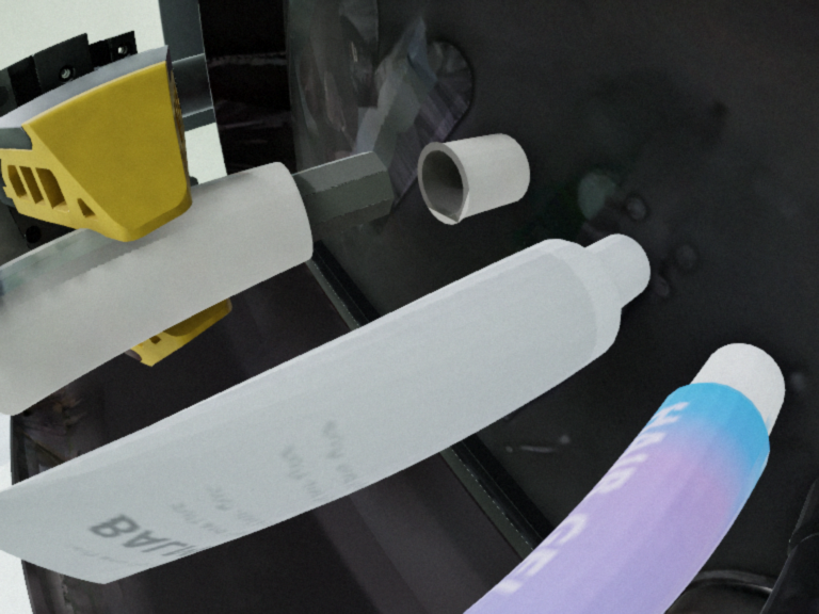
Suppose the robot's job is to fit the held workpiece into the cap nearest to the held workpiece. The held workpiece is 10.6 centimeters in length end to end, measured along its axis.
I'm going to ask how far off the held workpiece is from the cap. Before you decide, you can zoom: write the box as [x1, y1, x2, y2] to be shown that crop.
[100, 0, 570, 470]
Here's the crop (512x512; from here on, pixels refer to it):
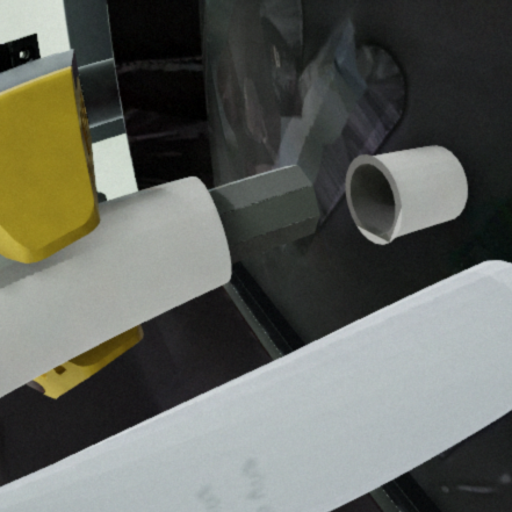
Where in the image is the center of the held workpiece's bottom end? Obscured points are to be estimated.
(300, 199)
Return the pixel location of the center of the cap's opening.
(371, 199)
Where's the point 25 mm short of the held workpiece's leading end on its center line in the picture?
(197, 232)
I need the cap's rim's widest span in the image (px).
74
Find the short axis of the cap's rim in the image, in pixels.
42
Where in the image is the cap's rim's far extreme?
(352, 204)
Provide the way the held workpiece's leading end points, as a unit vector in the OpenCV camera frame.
[0.83, -0.39, 0.39]
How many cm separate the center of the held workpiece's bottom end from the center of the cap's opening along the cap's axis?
1.92 cm
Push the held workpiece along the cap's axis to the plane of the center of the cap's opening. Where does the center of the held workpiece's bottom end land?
(367, 181)
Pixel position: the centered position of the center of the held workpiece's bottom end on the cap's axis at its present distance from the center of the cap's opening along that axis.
(305, 219)
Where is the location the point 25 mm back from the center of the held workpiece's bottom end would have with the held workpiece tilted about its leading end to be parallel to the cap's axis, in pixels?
(197, 231)
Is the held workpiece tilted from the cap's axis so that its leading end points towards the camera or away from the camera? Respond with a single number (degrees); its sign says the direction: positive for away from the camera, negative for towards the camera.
0
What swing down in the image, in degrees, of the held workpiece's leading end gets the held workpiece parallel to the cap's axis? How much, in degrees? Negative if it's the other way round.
1
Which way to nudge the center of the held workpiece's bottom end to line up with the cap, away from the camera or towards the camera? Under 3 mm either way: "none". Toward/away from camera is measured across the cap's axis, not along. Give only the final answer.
none
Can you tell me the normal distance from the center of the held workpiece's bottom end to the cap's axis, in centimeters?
0.48
